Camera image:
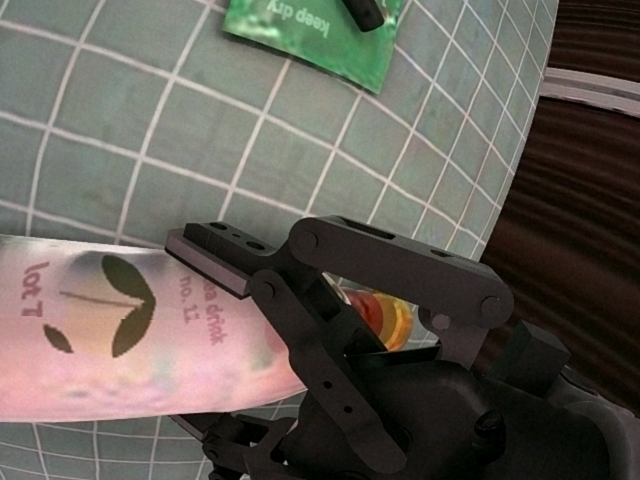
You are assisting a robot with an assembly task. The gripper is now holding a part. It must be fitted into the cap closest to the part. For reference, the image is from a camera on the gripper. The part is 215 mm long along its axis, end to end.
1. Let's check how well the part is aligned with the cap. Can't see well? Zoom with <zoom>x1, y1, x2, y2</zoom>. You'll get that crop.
<zoom>150, 170, 420, 440</zoom>
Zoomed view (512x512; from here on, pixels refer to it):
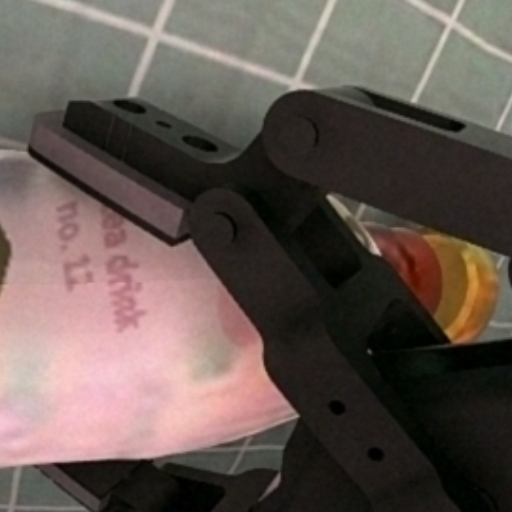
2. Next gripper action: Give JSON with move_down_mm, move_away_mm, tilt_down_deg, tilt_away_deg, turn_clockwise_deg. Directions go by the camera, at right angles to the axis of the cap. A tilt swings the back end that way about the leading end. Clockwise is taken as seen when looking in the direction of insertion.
{"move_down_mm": -0.1, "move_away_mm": 0.3, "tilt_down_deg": -12, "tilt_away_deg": 5, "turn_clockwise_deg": 0}
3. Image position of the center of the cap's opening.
[424, 286]
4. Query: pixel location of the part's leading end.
[398, 281]
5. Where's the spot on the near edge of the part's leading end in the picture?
[443, 290]
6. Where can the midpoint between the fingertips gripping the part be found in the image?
[33, 277]
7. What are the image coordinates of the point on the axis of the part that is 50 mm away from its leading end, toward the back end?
[277, 295]
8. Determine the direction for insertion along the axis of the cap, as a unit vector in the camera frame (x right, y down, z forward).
[0.74, 0.31, 0.60]
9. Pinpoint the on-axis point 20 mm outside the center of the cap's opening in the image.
[383, 278]
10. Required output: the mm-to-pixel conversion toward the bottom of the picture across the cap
3.0
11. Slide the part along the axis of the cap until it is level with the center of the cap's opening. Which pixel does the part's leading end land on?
[424, 287]
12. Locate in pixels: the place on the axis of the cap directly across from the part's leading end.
[397, 281]
